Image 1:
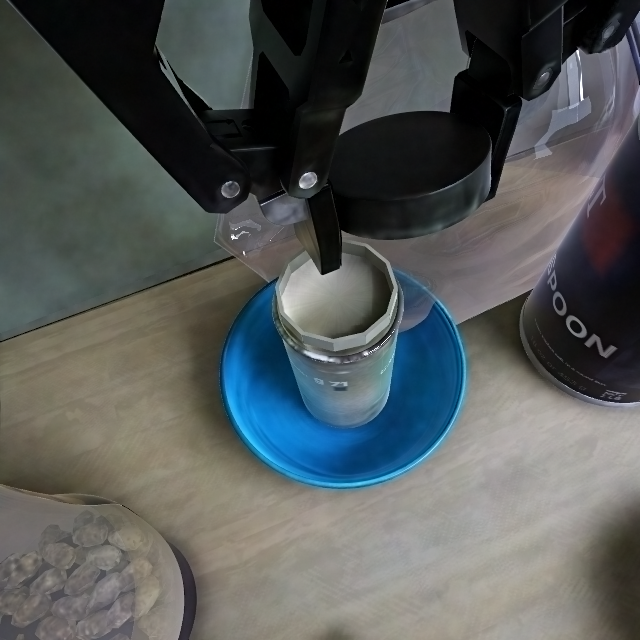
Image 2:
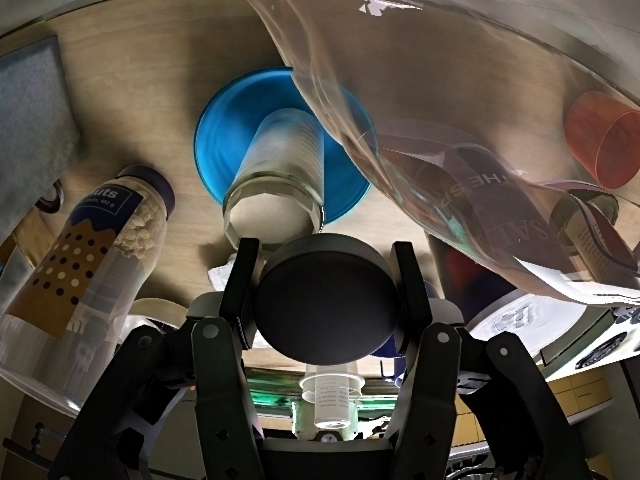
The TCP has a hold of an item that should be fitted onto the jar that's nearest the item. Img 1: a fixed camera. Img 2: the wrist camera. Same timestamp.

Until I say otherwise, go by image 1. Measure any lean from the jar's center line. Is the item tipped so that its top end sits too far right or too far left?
left
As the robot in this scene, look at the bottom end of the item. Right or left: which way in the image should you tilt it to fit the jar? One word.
left
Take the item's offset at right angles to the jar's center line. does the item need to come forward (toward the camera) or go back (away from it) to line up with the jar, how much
forward, 12.9 mm
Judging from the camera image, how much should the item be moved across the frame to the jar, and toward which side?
21.7 mm toward the left
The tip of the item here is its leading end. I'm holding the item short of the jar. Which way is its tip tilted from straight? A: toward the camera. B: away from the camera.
A
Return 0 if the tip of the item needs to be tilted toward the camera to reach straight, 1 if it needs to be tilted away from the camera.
1
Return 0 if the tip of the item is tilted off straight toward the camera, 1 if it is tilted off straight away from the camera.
0
